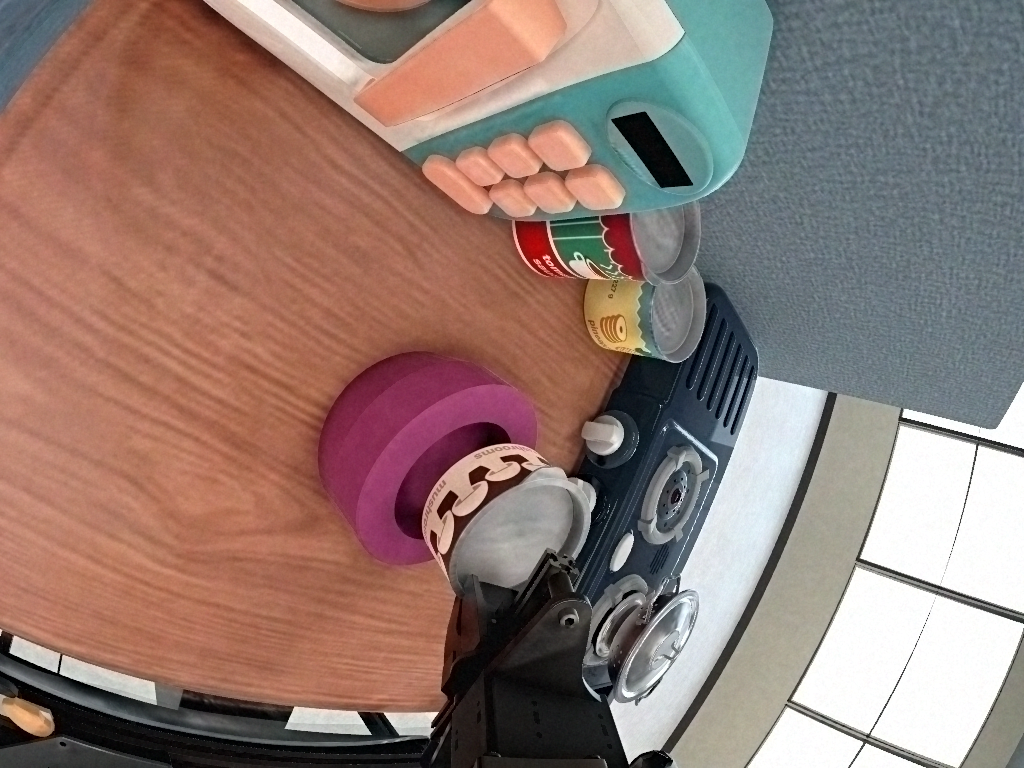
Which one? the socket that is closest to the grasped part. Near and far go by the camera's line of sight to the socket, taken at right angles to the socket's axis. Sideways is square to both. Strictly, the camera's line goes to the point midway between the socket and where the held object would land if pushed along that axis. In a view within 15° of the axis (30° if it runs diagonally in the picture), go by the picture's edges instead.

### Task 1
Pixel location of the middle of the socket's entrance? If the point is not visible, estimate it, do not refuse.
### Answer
(456, 484)
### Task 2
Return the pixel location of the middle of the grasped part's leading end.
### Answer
(489, 506)
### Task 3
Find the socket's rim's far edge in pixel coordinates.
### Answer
(482, 509)
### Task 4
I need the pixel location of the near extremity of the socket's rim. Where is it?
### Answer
(423, 452)
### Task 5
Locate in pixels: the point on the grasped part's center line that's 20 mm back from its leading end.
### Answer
(511, 532)
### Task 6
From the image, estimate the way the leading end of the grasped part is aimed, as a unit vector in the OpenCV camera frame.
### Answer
[-0.50, -0.34, 0.80]
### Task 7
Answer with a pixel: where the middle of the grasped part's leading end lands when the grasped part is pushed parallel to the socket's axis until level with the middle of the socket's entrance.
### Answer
(464, 483)
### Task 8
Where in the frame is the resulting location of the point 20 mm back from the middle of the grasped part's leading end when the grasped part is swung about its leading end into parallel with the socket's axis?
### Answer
(518, 534)
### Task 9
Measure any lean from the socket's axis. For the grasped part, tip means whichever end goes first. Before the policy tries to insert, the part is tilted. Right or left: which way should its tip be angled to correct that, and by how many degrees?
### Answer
Left, 4 degrees
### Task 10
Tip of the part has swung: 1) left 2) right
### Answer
2
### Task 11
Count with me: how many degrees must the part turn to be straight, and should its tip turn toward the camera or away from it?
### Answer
16 degrees, toward the camera.
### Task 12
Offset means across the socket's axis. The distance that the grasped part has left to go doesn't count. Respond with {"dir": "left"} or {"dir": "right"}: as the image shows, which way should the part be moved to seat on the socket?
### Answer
{"dir": "left"}
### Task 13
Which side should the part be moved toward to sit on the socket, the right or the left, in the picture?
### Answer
left
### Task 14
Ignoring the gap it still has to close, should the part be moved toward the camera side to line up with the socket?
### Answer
Yes
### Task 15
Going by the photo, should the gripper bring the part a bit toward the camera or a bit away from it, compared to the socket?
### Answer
A bit toward the camera, 4.2 mm.
